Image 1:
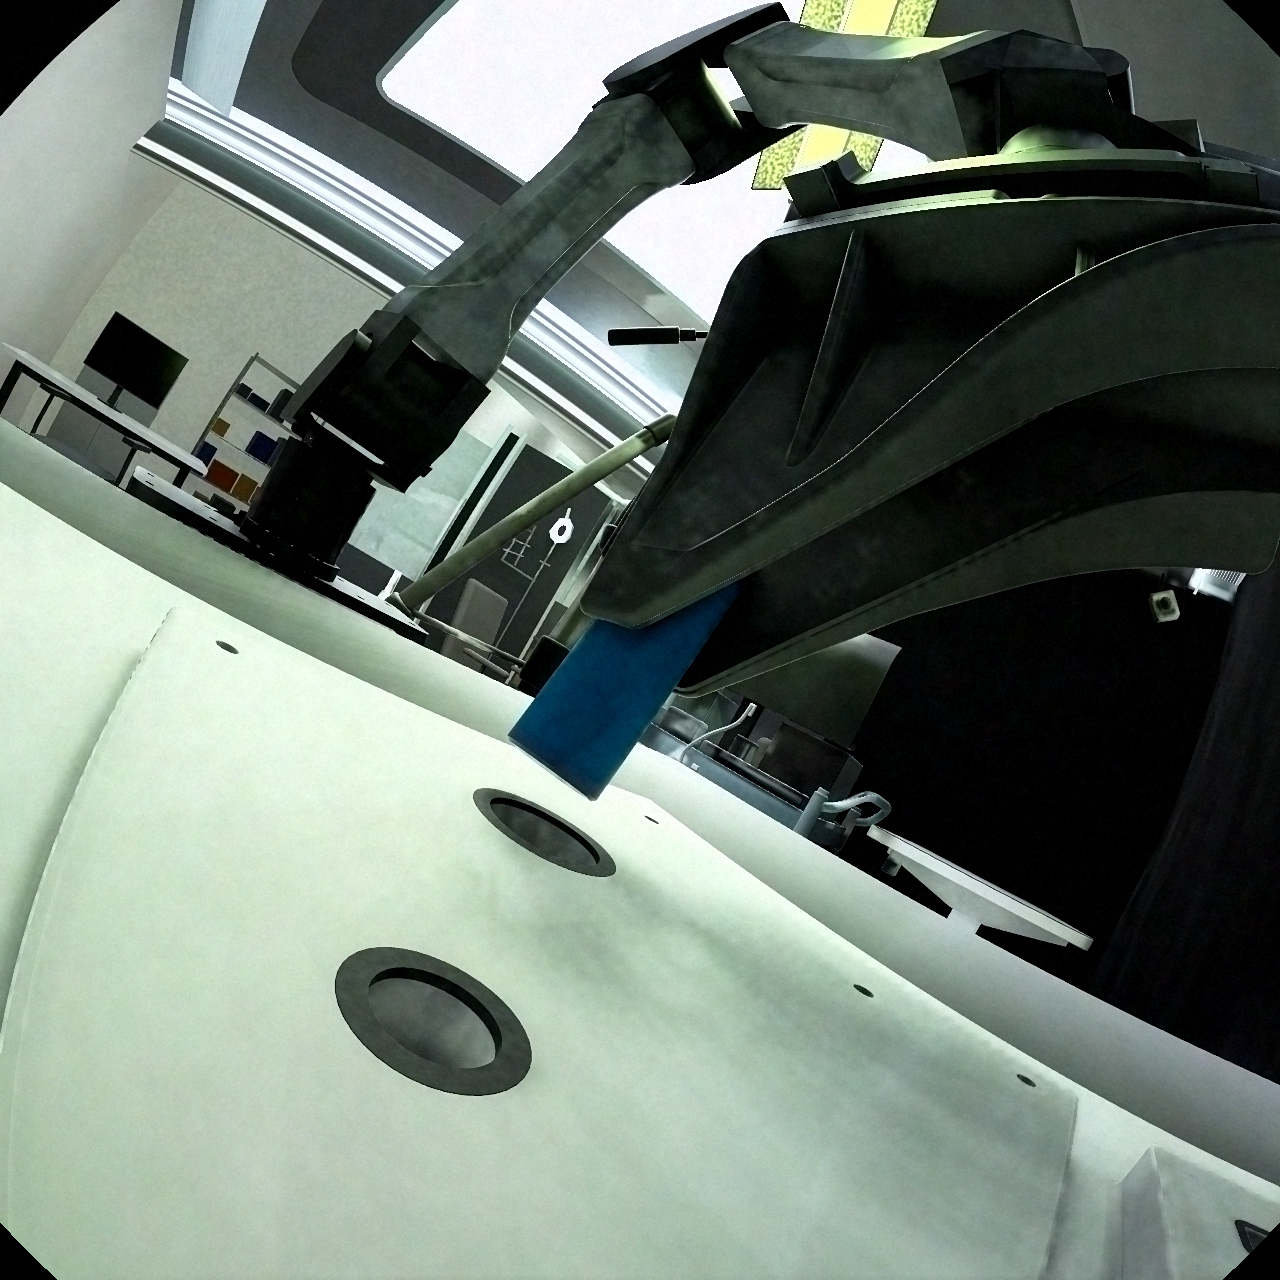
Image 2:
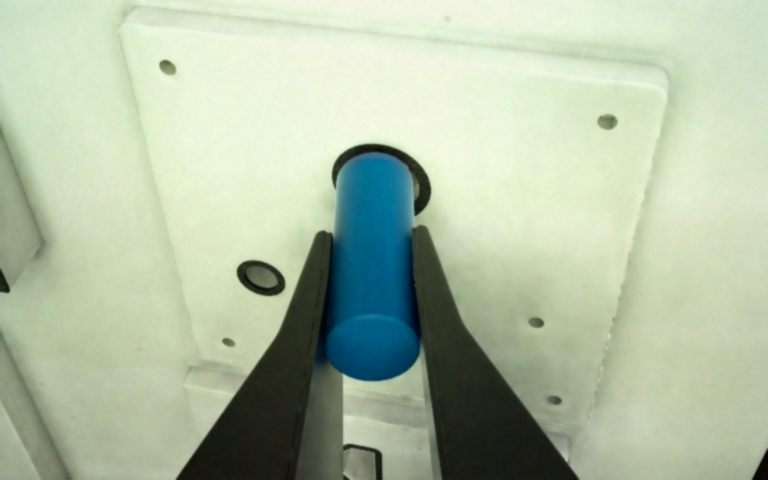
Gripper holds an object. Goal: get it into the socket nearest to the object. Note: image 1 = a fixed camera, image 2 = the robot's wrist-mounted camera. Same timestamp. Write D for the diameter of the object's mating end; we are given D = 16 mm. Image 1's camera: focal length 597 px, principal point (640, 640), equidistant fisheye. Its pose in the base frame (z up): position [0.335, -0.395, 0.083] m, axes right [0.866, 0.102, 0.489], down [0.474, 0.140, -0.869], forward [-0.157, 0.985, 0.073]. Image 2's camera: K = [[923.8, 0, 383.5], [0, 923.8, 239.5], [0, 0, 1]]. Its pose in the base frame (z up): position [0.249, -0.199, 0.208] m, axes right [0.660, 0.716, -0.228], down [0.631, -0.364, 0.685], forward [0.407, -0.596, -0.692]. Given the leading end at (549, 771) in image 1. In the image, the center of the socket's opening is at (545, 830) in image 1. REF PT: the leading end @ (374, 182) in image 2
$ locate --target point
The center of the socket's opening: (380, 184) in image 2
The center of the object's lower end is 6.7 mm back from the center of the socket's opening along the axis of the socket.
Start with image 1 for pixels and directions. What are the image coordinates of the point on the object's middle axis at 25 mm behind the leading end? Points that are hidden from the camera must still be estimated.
(646, 638)
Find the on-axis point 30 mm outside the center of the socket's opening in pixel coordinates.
(652, 641)
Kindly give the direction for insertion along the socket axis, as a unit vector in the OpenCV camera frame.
[-0.49, 0.87, -0.07]
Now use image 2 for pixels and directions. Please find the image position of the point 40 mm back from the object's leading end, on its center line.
(373, 314)
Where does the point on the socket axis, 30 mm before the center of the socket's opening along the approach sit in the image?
(345, 282)
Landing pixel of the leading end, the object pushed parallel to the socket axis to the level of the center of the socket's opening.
(382, 162)
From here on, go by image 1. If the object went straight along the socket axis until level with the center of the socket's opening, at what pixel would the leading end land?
(527, 809)
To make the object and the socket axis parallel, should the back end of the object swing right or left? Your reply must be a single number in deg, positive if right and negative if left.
-6.7
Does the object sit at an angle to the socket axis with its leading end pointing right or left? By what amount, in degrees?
Left, 6.7 deg
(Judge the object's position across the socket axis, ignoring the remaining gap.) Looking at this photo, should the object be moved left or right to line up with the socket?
It should be moved right.
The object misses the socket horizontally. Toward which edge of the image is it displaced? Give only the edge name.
left
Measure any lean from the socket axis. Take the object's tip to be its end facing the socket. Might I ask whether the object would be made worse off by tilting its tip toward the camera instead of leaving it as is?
Yes
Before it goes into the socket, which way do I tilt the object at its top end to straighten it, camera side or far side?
Camera side
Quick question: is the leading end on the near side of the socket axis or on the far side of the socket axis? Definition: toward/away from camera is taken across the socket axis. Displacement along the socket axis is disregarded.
Far side
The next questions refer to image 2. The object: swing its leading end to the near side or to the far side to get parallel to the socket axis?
Near side
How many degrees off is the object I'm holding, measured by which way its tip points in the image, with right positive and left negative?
-11.3°
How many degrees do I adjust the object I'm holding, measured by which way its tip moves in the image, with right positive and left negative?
11.3°
